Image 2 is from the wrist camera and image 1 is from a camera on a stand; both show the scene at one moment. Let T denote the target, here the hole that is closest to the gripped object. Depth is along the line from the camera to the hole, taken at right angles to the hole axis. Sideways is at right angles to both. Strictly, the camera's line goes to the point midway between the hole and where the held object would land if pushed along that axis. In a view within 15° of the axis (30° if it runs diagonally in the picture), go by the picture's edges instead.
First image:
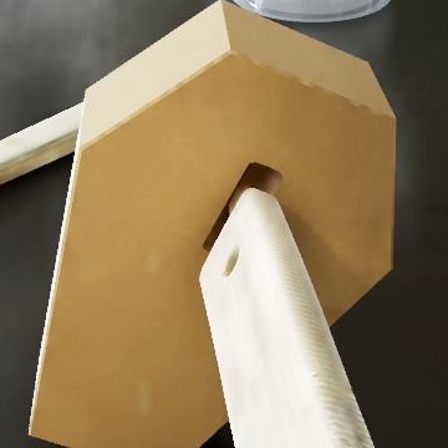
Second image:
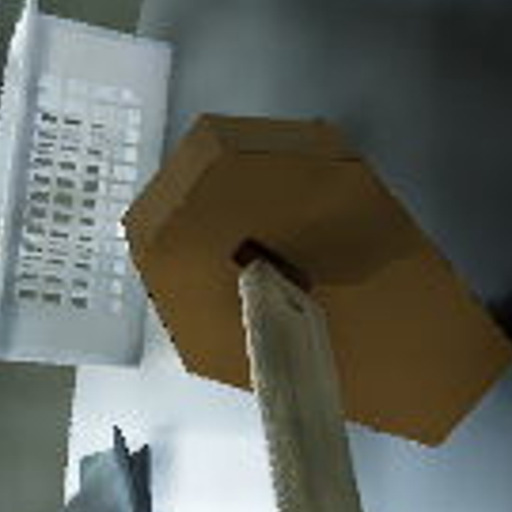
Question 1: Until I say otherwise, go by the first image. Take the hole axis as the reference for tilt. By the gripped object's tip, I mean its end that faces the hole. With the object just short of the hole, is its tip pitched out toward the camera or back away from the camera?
Back away from the camera
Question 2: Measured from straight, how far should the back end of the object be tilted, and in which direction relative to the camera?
11°, away from the camera
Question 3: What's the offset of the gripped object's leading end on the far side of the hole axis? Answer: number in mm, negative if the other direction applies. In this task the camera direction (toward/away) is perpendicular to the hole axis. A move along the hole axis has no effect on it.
0
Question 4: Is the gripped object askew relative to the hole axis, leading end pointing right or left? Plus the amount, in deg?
left, 3°
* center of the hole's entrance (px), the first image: (242, 212)
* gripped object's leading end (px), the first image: (236, 235)
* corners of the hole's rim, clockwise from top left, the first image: (251, 159), (286, 173), (233, 261), (200, 249)
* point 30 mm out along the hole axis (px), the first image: (255, 295)
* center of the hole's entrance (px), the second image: (274, 270)
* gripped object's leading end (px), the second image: (281, 289)
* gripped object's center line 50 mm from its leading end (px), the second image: (290, 375)
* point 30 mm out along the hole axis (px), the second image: (300, 321)
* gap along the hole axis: 8 mm
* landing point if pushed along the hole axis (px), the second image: (274, 276)
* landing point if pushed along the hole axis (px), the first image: (233, 214)
